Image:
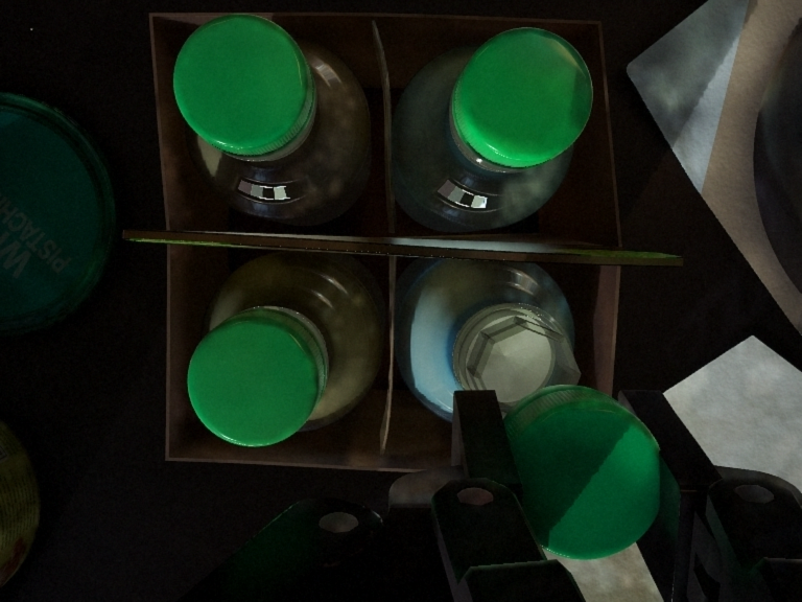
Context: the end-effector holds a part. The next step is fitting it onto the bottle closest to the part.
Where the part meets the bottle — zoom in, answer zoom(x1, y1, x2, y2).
zoom(360, 200, 760, 600)
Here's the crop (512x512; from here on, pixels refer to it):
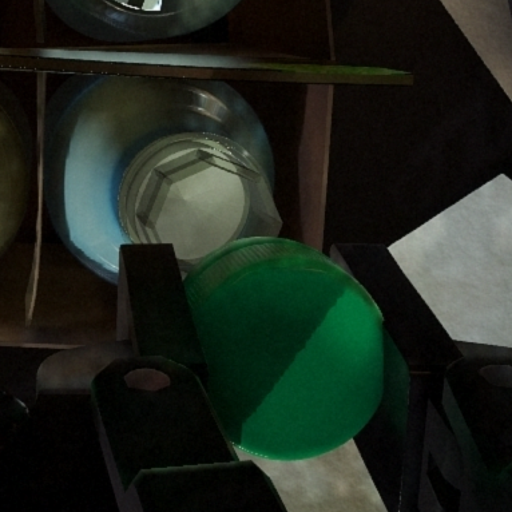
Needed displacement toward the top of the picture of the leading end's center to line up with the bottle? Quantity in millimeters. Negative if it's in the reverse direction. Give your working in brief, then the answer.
Leading end at (260, 328), bottle at (213, 225)
Gap along the axis ≈ 19.7 mm
Pushed straight on, it lands at (234, 298)
Its miss has a component of 73.4 px toward the bottom of the picture
Scale that way ≈ 6.54 px/mm
Offset = 73.4 / 6.54 = 11.2 mm
Answer: 11.2
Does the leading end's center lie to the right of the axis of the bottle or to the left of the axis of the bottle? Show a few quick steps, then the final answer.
Leading end at (260, 328), bottle at (213, 225)
Gap along the axis ≈ 19.7 mm
Pushed straight on, it lands at (234, 298)
Its miss has a component of 21.0 px to the right
Scale that way ≈ 6.56 px/mm
Offset = 21.0 / 6.56 = 3.2 mm
Answer: right
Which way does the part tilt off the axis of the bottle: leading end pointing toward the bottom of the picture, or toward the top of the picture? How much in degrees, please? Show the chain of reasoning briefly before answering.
Leading end at (260, 328)
10 mm back along its center line: (275, 345)
If it were straight, that would be at (276, 346)
The difference has a component of 0.9 px toward the top of the picture
At about 7.76 px/mm, that's 0.9 / 7.76 = 0.1 mm
Its back end leans asin(0.1 / 10) = 1° that way, so its leading end points toward the bottom of the picture
Answer: down, 1°
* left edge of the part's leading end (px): (168, 328)
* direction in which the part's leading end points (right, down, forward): [-0.02, -0.05, 1.00]
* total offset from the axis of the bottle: 11.7 mm
